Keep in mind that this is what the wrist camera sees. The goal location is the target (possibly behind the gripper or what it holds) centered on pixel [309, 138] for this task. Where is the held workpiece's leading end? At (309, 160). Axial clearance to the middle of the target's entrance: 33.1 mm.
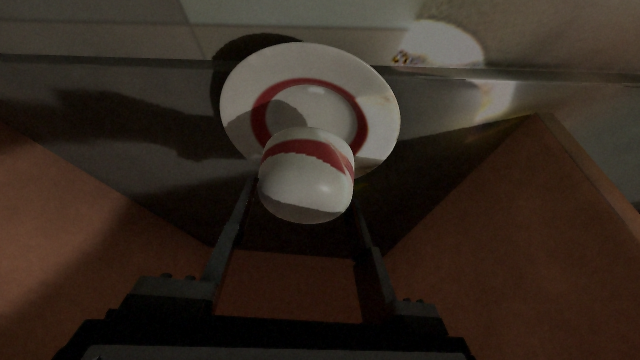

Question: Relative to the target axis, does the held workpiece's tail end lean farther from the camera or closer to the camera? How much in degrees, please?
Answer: 0°
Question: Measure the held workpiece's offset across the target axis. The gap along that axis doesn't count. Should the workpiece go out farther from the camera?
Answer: Yes
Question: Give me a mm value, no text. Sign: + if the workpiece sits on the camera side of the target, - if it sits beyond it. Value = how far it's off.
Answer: 7.3
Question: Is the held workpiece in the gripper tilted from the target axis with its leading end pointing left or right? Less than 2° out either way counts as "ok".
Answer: ok
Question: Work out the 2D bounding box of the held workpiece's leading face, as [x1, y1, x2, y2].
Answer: [264, 125, 353, 184]
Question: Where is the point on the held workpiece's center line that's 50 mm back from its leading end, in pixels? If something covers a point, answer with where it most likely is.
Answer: (302, 212)
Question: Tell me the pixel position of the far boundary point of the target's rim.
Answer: (303, 181)
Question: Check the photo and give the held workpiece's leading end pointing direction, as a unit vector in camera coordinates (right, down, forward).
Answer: [0.06, -0.83, 0.56]
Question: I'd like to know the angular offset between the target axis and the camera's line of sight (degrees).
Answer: 45°
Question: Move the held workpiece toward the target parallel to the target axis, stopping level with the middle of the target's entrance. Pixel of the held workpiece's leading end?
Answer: (312, 133)
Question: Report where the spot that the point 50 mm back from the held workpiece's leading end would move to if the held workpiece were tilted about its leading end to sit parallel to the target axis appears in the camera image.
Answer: (301, 212)
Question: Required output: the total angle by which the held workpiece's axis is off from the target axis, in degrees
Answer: 1°
